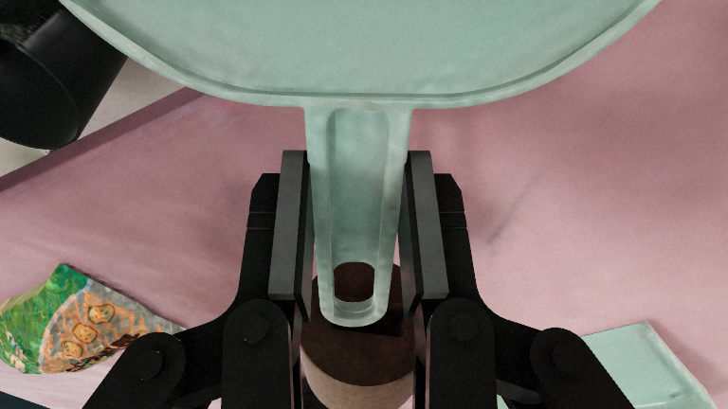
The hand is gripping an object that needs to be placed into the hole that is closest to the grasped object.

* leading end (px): x=353, y=318
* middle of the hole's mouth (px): x=366, y=315
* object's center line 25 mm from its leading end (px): x=354, y=267
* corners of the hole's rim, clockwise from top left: x=330, y=294, x=405, y=304, x=403, y=338, x=324, y=327
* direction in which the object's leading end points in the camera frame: [-0.03, 0.77, 0.63]
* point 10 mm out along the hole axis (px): x=367, y=301
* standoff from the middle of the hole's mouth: 2 mm
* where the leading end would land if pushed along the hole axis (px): x=353, y=320
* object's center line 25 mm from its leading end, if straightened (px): x=354, y=280
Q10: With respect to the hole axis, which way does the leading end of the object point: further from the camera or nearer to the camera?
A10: nearer
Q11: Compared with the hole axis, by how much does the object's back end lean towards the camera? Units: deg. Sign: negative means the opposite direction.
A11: -11
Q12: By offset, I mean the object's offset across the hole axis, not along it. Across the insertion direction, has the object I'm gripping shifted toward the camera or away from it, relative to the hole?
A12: It has shifted toward the camera.
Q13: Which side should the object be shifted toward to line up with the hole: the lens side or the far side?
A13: the far side
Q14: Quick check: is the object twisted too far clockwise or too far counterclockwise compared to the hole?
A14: counterclockwise
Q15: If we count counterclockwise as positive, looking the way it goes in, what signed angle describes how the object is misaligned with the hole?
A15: 8°
